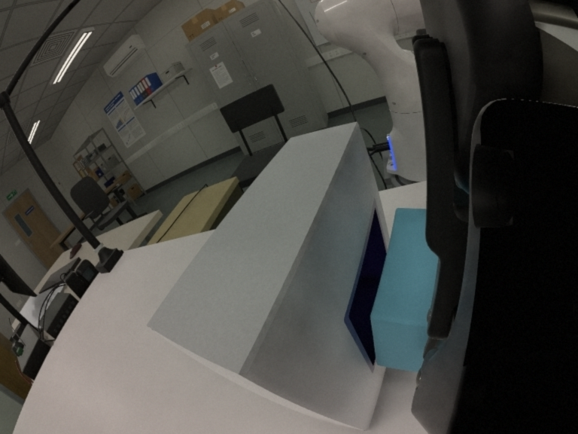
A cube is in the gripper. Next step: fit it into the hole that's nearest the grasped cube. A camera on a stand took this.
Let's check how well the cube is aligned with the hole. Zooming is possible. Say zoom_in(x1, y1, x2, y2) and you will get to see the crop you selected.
zoom_in(210, 80, 520, 390)
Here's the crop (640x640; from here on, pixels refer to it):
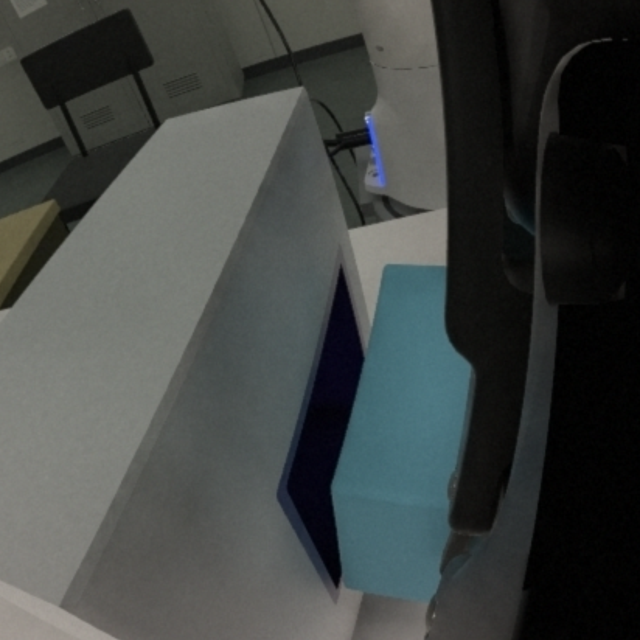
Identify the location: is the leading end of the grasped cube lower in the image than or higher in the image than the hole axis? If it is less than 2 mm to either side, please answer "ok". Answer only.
ok
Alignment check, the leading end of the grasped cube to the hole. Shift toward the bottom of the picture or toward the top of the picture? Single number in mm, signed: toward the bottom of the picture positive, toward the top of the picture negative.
+0.1
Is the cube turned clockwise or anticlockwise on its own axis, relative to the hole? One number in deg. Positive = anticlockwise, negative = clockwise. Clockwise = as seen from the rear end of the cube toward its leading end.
0
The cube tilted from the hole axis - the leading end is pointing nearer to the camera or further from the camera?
nearer
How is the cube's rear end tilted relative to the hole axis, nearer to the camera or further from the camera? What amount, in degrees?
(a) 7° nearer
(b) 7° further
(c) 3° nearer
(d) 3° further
d
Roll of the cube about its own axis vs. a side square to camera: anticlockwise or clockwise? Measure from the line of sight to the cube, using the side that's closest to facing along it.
clockwise
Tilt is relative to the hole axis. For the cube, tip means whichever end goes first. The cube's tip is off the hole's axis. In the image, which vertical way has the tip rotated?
Up
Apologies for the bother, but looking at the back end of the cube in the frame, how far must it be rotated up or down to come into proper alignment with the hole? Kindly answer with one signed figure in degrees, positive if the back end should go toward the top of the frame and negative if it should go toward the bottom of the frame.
+6°
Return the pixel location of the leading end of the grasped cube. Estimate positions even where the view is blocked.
(368, 437)
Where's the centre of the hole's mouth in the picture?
(345, 437)
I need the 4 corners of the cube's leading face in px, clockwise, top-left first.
(383, 261), (388, 409), (342, 589), (328, 489)
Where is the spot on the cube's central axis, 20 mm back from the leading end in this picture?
(448, 446)
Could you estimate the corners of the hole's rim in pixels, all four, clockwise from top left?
(340, 260), (375, 409), (337, 591), (285, 487)
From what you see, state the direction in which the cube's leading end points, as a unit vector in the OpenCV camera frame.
[-0.85, -0.04, 0.52]
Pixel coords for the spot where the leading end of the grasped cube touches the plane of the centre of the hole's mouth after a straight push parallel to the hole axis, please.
(344, 436)
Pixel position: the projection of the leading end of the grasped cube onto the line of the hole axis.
(369, 437)
